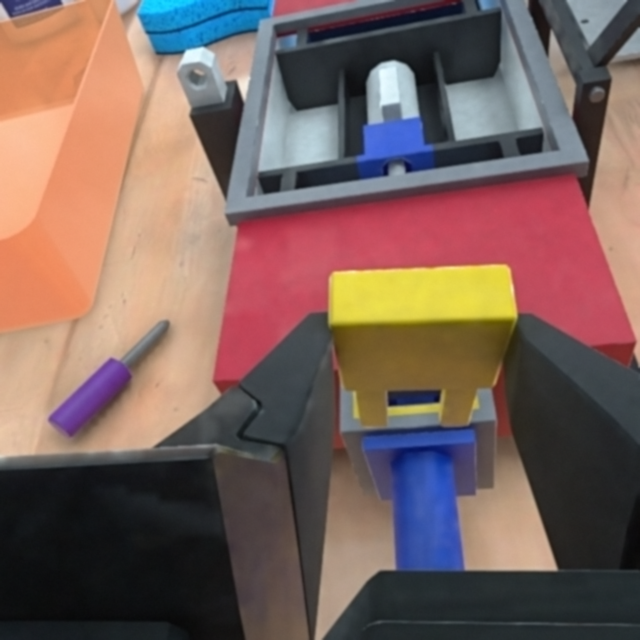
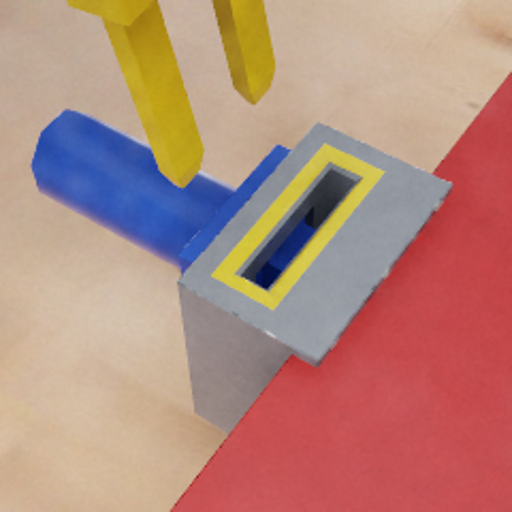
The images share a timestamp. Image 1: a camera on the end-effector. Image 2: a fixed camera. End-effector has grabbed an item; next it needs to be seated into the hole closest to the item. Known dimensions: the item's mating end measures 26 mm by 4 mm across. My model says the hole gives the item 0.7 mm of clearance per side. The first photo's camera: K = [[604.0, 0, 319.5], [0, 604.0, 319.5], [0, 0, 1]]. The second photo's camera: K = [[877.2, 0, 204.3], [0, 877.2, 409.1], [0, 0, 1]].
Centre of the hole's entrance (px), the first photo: (413, 394)
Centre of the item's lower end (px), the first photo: (413, 424)
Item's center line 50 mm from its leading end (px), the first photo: (418, 325)
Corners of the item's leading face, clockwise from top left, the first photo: (364, 420), (462, 418), (463, 428), (364, 429)
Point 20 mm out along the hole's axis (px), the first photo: (406, 353)
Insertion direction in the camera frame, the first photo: [0.21, 0.61, 0.76]
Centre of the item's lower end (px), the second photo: (224, 136)
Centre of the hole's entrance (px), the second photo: (300, 222)
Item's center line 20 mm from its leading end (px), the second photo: (195, 31)
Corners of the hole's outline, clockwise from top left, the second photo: (329, 159), (362, 175), (268, 290), (234, 271)
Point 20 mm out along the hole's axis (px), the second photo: (306, 131)
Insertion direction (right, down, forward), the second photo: [0.05, 0.47, 0.88]
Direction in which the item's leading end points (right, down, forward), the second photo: [0.22, 0.47, 0.86]
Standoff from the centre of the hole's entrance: 10.8 mm
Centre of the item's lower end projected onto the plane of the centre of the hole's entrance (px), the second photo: (226, 183)
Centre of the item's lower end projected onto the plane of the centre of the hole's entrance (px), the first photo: (416, 443)
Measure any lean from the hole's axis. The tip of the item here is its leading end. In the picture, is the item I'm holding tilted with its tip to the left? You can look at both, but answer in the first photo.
Yes
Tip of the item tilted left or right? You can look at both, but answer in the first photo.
Left
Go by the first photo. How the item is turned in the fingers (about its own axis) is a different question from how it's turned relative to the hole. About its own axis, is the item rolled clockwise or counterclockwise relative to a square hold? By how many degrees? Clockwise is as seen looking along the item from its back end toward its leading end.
Clockwise, 1°
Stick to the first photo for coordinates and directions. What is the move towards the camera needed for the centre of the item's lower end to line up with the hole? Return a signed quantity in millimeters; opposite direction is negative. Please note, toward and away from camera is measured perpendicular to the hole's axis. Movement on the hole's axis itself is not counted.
-15.0
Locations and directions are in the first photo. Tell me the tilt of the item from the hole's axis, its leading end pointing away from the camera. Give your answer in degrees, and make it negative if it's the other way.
9
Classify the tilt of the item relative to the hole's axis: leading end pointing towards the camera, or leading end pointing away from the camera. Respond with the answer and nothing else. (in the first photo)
Away
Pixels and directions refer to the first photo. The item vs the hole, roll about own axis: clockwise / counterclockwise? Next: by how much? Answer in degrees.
Clockwise, 1°
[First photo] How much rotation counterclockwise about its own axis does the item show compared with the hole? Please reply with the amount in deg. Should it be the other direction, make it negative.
-1
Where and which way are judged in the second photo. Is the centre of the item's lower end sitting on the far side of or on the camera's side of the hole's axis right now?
Far side
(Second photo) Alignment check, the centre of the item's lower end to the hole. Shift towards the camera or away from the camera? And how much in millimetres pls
Towards, 8.5 mm
